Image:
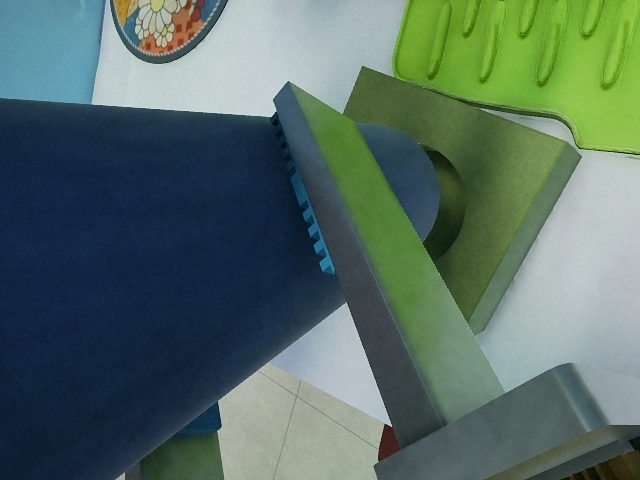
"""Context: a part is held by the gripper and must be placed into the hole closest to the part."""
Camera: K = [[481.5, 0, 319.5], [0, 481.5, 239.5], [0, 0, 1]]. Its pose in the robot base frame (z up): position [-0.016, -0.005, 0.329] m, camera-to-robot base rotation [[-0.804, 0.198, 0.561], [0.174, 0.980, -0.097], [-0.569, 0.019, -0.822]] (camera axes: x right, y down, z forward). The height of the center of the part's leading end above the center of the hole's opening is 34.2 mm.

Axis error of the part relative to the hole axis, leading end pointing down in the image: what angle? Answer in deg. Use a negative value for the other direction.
-8
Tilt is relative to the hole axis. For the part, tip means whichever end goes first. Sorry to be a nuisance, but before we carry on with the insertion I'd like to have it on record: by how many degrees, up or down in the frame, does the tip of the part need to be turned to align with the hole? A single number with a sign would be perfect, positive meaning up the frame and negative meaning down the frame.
-8°
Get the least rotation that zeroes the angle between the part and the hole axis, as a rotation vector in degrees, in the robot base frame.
[11, 6, 0]
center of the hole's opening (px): [402, 206]
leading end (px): [371, 195]
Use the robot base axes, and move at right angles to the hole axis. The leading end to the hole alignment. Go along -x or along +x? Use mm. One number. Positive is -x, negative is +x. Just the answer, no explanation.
-1.0
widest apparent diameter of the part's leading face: 137 px
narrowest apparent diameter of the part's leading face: 128 px
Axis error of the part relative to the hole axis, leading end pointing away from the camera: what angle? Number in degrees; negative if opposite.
+9
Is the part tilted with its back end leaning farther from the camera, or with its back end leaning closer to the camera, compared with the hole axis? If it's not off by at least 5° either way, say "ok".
closer
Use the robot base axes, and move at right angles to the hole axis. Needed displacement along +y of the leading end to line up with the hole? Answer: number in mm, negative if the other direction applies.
+3.6
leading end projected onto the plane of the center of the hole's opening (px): [403, 199]
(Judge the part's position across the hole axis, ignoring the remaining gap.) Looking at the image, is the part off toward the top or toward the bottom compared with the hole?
It's off toward the top of the image.
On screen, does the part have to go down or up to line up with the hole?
Down
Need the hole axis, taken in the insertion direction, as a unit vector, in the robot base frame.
[0.00, 0.00, -1.00]
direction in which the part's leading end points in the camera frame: [0.44, -0.19, 0.88]
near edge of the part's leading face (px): [439, 200]
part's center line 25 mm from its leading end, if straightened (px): [342, 191]
